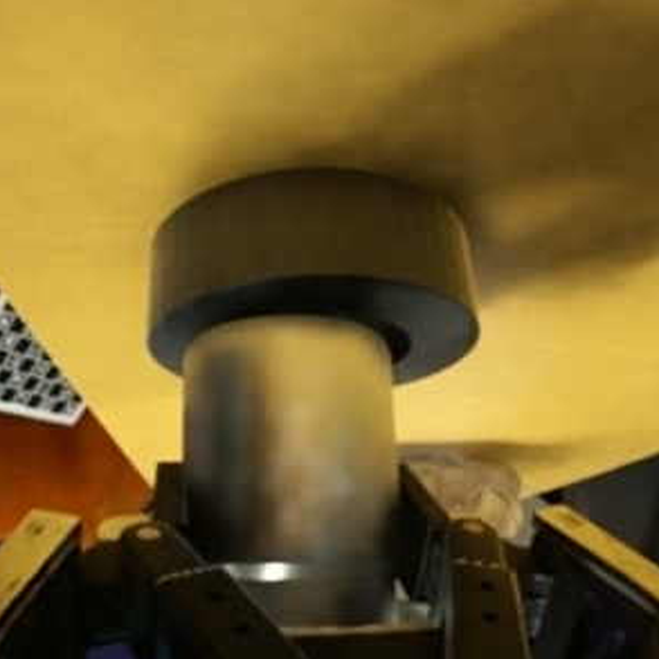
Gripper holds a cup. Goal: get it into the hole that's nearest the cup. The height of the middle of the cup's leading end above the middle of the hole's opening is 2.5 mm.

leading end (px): (286, 341)
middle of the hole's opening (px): (314, 351)
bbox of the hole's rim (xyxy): [215, 312, 412, 381]
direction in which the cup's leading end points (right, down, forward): [0.00, -0.99, 0.14]
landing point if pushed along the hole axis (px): (286, 332)

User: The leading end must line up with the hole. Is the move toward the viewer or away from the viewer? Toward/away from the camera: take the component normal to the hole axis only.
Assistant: away

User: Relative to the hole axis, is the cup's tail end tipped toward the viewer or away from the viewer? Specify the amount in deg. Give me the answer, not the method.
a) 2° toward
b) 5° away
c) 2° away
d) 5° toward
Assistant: b
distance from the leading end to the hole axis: 17 mm
